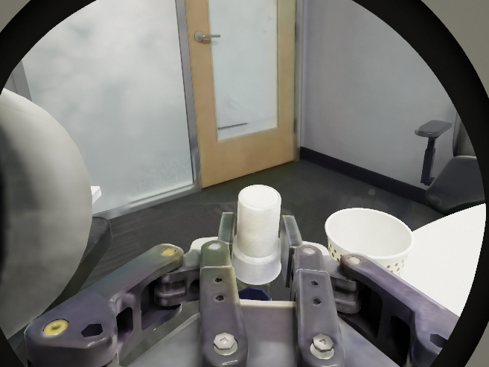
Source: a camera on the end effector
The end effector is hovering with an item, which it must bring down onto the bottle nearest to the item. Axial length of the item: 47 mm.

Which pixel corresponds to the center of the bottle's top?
x=251, y=300
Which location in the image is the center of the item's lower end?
x=255, y=264
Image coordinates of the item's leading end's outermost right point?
x=281, y=264
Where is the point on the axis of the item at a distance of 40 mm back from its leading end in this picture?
x=259, y=207
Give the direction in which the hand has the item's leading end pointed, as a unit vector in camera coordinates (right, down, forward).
[-0.06, 0.88, 0.47]
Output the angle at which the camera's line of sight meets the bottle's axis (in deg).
47°
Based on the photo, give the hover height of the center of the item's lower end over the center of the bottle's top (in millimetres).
24.0 mm
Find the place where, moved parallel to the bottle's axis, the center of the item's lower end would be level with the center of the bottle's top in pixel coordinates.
x=256, y=298
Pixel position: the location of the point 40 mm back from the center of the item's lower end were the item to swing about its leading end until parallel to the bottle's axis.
x=253, y=200
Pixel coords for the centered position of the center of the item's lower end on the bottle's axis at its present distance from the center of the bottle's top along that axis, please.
x=250, y=266
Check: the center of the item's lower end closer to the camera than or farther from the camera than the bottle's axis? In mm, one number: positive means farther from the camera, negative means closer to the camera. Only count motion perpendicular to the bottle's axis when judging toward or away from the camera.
1.6
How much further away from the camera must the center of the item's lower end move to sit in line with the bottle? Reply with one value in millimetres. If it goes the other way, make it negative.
-1.6
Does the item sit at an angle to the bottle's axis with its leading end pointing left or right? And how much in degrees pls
Left, 4°
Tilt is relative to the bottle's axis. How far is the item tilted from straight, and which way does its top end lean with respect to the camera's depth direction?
9 degrees, top end toward the camera
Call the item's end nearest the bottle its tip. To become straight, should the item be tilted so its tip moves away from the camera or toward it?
It should be tilted so its tip moves toward the camera.
